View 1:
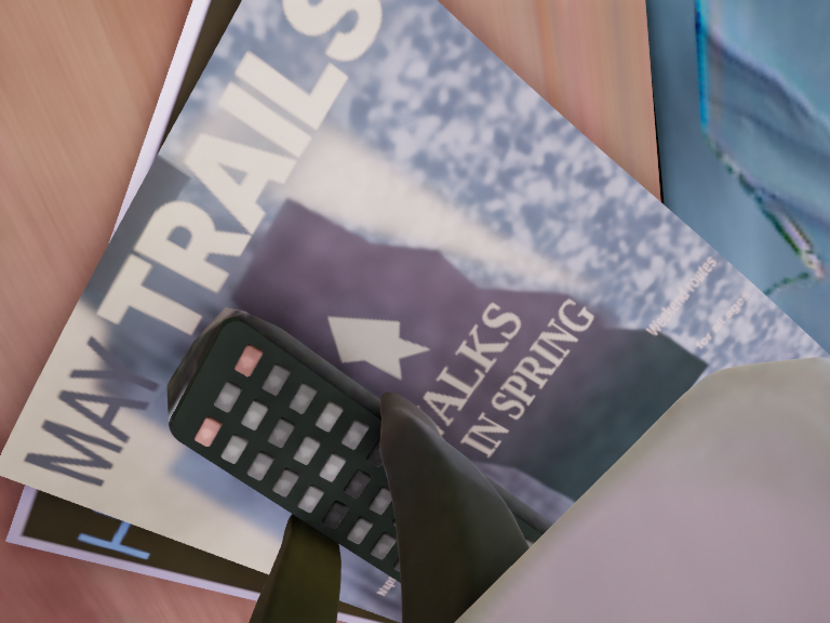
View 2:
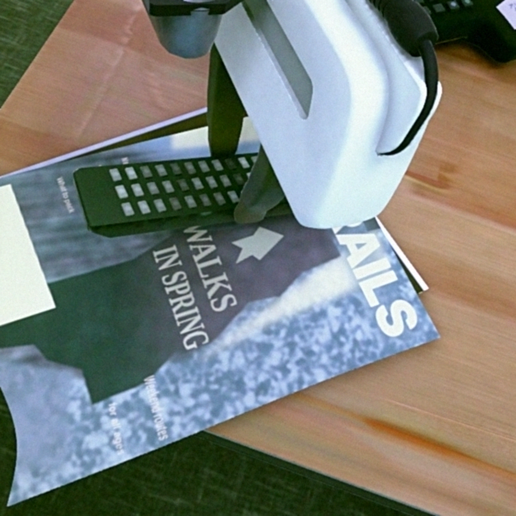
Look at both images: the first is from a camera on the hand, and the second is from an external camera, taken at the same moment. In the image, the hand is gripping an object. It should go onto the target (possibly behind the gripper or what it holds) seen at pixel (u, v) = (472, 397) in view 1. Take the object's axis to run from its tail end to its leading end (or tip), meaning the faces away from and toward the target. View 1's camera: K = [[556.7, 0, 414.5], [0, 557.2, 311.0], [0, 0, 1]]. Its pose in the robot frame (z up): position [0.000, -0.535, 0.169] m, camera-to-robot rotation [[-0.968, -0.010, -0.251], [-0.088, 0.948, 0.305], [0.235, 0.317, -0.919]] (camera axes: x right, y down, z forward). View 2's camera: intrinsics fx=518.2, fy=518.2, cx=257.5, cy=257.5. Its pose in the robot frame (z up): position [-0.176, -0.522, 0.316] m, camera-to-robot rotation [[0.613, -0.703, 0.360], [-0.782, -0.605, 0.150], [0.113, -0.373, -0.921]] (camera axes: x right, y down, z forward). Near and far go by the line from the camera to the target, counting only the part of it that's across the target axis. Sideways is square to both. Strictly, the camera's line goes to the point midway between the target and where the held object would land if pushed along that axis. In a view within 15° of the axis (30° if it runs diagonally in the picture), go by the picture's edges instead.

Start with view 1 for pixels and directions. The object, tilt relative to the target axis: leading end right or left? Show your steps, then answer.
Leading end at [405, 480]
10 mm back along its center line: [404, 498]
If it were straight, that would be at [411, 498]
The difference has a component of 6.2 px left
At about 3.07 px/mm, that's 6.2 / 3.07 = 2.0 mm
Its tail end leans asin(2.0 / 10) = 12° that way, so its leading end points right
=> Right

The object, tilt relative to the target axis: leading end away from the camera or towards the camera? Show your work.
Leading end at [405, 480]
10 mm back along its center line: [404, 498]
If it were straight, that would be at [411, 498]
The difference has a component of 3.5 px towards the camera
At about 2.46 px/mm, that's 3.5 / 2.46 = 1.4 mm
Its tail end leans asin(1.4 / 10) = 8° that way, so its leading end points away from the camera
=> Away

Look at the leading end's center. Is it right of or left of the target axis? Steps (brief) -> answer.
Leading end at [405, 480], target at [472, 397]
Gap along the axis ≈ 28.0 mm
Pushed straight on, it lands at [389, 438]
Its miss has a component of 91.8 px left
Scale that way ≈ 2.54 px/mm
Offset = 91.8 / 2.54 = 36.1 mm
=> Left

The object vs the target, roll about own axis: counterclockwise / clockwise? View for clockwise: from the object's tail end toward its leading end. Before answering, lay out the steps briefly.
Across its leading end, its midline runs from [224, 357] to [564, 588]
Matched to the target, that would run from [220, 362] to [567, 585]
So it's rolled about 2° clockwise
=> Clockwise
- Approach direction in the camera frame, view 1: [-0.24, -0.32, 0.92]
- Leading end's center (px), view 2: [207, 200]
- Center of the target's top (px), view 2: [194, 264]
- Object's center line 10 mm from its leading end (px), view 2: [210, 190]
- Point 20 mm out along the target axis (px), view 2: [194, 253]
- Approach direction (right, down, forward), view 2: [-0.11, 0.37, 0.92]
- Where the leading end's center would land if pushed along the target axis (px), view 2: [206, 218]
